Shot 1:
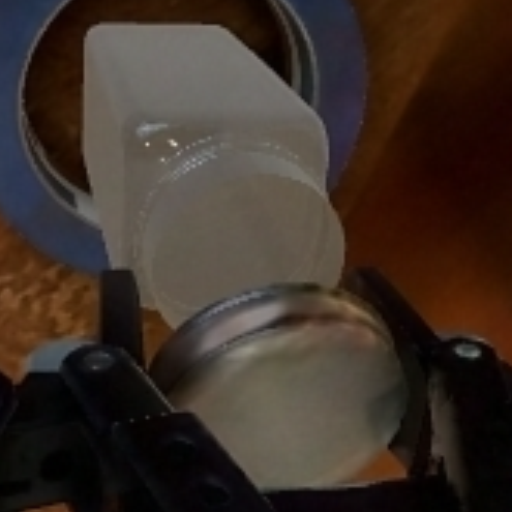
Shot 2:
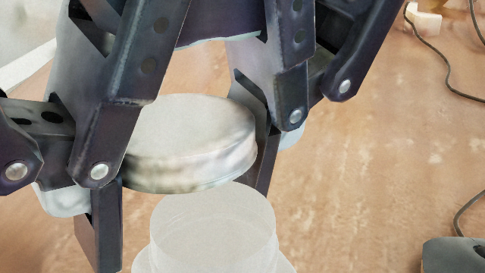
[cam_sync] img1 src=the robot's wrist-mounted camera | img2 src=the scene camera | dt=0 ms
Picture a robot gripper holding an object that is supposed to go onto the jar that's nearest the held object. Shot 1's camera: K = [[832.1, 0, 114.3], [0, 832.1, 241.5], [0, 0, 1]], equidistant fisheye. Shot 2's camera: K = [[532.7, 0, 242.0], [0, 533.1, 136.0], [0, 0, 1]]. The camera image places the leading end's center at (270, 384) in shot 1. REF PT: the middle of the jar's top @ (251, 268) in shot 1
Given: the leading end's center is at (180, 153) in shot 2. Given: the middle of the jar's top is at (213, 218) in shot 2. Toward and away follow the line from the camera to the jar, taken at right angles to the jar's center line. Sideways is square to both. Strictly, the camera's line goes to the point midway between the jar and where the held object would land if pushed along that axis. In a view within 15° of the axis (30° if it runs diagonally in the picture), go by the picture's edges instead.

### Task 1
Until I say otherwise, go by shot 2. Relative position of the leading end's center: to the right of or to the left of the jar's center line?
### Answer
Left
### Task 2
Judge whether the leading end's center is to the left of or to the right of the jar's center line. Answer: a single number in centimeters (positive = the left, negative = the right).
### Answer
0.83
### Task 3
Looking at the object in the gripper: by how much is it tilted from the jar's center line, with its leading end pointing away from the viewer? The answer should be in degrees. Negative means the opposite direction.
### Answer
-7
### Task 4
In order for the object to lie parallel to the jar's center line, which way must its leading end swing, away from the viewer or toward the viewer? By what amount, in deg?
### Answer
Away, 7°
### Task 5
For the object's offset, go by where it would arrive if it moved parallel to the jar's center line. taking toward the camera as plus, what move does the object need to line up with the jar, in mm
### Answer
+12.9 mm
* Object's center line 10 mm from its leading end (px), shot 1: (282, 425)
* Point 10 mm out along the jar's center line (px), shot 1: (266, 297)
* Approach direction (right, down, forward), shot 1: [-0.12, -0.46, 0.88]
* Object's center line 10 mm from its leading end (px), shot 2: (178, 122)
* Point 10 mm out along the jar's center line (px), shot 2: (212, 191)
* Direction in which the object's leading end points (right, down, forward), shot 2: [0.02, 0.90, 0.44]
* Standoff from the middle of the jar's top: 1.44 cm
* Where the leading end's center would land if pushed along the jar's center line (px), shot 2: (183, 192)
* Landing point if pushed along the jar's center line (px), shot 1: (249, 338)
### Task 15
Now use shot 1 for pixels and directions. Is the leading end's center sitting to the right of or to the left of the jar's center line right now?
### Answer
Left
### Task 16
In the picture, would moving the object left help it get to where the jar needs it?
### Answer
No
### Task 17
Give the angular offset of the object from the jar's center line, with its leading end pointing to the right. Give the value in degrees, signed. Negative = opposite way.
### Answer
5
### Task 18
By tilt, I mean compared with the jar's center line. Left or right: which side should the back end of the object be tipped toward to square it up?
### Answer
Right
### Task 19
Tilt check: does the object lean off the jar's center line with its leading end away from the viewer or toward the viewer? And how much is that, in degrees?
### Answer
Toward, 4°
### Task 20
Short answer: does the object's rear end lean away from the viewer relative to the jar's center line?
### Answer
Yes
